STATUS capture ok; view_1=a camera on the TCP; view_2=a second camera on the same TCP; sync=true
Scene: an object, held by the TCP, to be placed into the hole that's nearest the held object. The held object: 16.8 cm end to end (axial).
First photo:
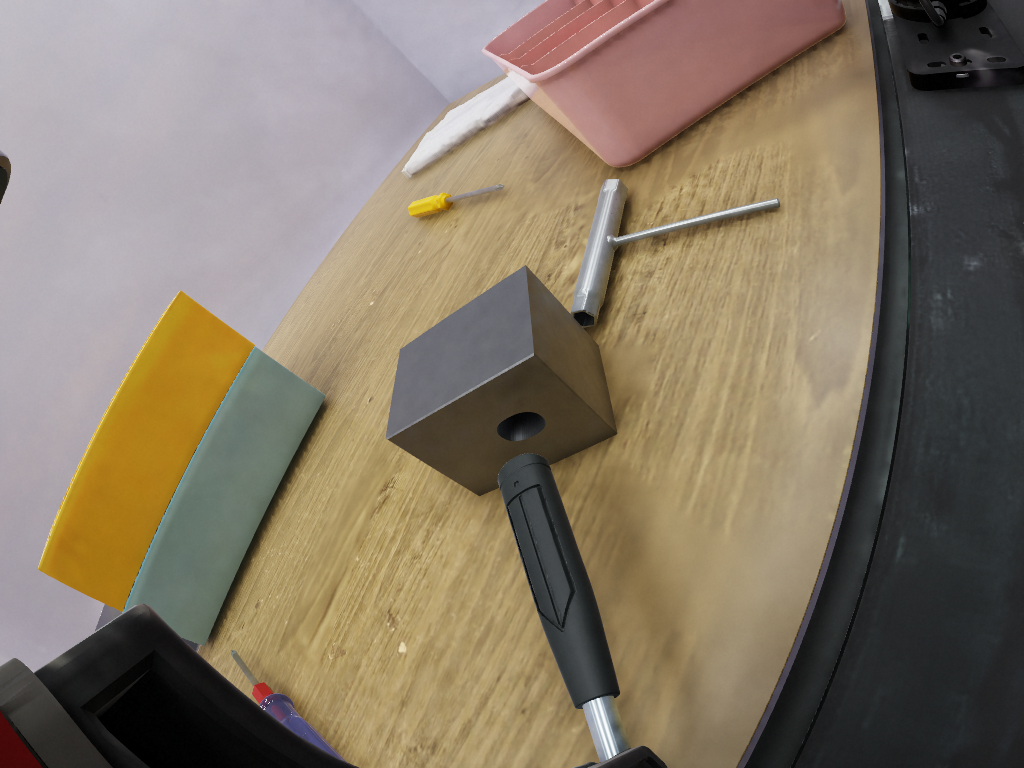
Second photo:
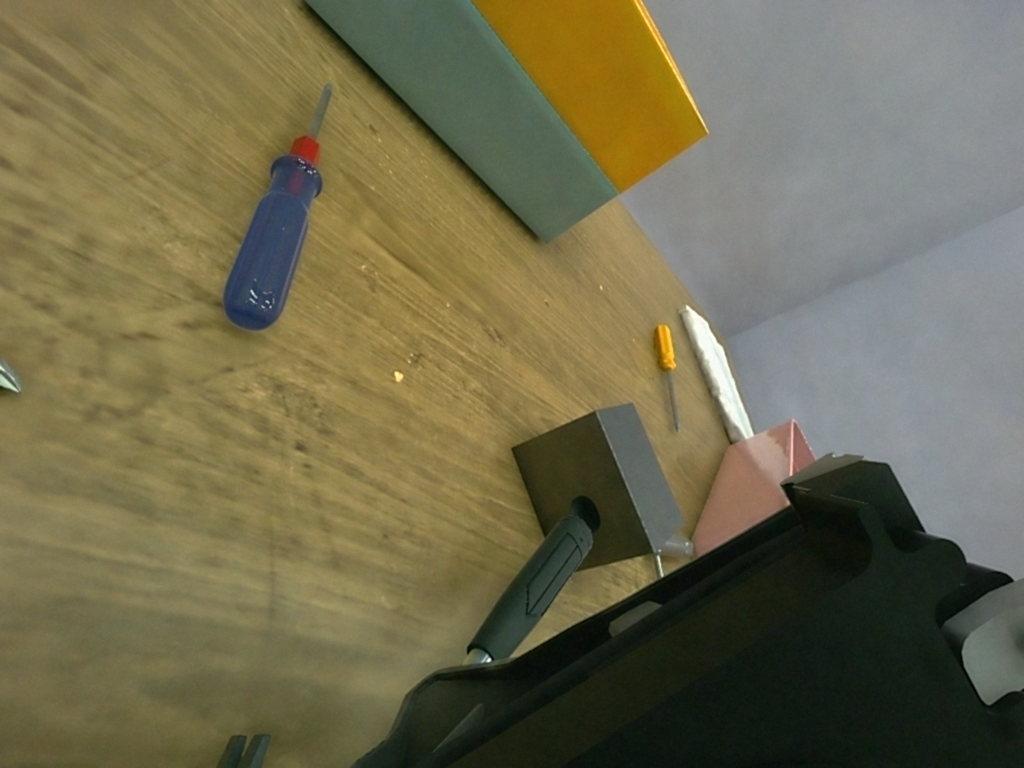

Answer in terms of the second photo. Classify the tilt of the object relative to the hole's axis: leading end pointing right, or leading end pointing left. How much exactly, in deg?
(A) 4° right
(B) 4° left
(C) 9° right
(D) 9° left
B
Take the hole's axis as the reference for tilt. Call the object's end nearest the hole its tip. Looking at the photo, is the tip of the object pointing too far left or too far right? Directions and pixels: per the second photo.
It's pointing too far left.
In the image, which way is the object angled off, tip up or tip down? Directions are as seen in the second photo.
Tip up
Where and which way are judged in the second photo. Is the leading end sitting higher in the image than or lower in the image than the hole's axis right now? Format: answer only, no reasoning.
lower
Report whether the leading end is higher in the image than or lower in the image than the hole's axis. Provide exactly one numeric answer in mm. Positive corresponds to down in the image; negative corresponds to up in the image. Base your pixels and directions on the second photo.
1
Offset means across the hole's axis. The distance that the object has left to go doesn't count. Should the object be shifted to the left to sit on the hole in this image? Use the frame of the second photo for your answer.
Yes
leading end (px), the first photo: [521, 467]
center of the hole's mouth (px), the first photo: [521, 427]
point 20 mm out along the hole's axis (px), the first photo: [523, 471]
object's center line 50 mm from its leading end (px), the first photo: [562, 596]
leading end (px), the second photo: [577, 531]
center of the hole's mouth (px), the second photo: [585, 514]
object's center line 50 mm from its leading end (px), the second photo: [527, 597]
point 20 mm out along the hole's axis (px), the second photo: [567, 525]
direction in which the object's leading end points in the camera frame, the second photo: [0.49, -0.25, 0.84]
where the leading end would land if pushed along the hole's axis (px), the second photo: [597, 518]
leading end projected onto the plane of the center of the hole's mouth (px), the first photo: [519, 415]
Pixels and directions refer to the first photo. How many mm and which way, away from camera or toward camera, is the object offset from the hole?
7 mm toward the camera.
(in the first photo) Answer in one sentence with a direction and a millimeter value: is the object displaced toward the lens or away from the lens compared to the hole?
It is displaced 7 mm toward the lens.
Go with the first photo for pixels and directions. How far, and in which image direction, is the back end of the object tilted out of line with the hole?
11° to the right
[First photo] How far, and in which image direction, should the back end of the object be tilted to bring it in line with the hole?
11° to the left
